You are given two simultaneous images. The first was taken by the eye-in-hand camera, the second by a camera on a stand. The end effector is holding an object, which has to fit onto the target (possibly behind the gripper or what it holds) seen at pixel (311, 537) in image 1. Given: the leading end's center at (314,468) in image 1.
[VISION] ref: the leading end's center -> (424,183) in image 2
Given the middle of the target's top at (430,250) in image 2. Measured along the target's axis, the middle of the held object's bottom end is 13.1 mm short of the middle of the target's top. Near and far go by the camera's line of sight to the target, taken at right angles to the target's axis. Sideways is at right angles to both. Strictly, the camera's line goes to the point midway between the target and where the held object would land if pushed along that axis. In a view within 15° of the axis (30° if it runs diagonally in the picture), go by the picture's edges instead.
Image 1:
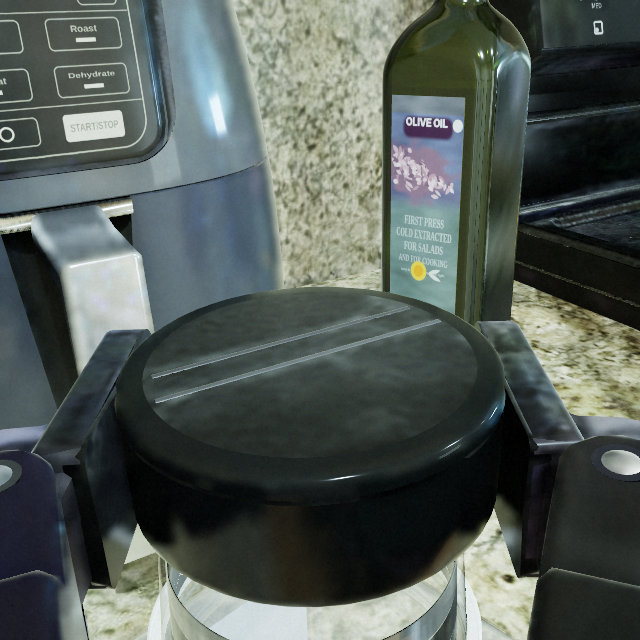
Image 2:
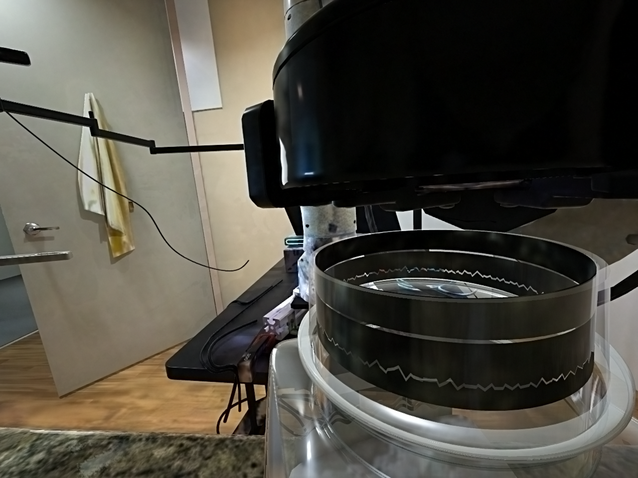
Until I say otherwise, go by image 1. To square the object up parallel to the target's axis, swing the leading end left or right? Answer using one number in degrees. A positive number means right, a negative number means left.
0

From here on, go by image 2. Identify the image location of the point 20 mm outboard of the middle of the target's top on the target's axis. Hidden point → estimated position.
(430,144)

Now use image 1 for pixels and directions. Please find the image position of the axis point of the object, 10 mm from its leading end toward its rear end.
(312,414)

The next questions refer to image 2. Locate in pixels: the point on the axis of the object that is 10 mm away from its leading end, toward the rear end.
(425,128)

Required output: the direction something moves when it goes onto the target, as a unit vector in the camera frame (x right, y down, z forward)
[0.08, 0.98, 0.19]

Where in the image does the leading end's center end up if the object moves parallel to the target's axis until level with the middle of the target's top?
(425,250)

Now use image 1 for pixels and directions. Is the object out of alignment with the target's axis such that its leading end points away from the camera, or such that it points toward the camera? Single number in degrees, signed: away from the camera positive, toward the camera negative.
3

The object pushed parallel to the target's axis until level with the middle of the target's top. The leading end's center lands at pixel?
(317,536)

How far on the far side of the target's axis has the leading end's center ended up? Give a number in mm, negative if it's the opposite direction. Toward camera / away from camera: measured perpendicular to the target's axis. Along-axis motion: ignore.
0.1

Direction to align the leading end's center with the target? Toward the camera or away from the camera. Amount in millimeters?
0.1 mm toward

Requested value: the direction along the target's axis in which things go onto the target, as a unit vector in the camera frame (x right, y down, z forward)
[0.03, 0.92, 0.39]
